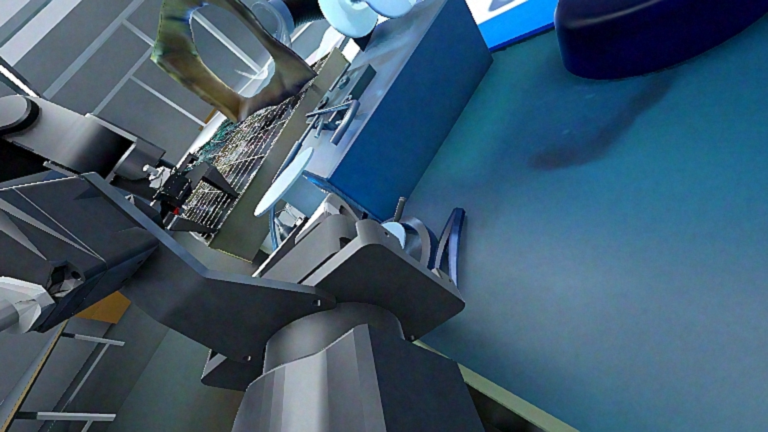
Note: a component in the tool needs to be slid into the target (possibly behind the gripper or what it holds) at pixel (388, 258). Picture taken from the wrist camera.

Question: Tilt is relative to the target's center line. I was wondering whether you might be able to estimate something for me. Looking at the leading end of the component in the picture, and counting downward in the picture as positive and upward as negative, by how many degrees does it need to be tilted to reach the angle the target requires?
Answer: -5°
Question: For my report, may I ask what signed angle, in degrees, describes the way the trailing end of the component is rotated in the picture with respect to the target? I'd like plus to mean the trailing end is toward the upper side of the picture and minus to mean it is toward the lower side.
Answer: +5°
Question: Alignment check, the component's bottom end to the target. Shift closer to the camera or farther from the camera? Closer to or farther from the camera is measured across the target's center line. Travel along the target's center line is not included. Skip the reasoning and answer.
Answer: Closer
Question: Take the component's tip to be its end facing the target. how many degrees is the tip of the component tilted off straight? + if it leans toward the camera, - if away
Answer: +9°
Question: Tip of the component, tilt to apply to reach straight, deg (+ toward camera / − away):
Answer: -9°
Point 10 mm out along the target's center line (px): [379, 253]
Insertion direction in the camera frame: [0.63, 0.48, 0.61]
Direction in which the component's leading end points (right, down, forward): [0.67, 0.58, 0.46]
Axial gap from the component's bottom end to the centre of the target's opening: 7.6 mm
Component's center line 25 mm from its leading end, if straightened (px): [355, 238]
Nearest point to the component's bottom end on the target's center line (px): [381, 254]
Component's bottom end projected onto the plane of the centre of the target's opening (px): [384, 255]
